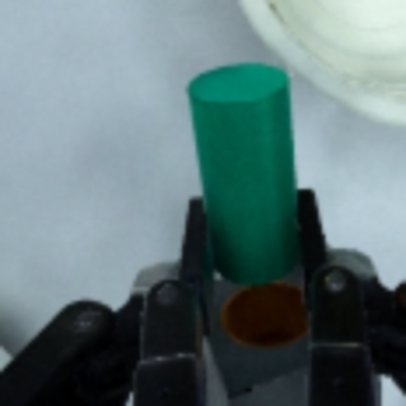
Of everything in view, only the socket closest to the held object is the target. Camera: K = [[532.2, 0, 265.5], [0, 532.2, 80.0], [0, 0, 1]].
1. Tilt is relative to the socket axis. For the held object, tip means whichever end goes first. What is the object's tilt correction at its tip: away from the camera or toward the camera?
The tip needs 7° toward the camera.

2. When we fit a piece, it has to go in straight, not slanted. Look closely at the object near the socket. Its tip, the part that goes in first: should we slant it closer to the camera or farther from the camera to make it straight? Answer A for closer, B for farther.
A

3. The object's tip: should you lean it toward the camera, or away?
toward

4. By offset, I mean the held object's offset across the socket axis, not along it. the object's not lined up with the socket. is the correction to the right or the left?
to the right

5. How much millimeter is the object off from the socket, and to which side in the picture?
2.3 mm to the left

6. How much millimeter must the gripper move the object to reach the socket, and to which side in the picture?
2.3 mm to the right
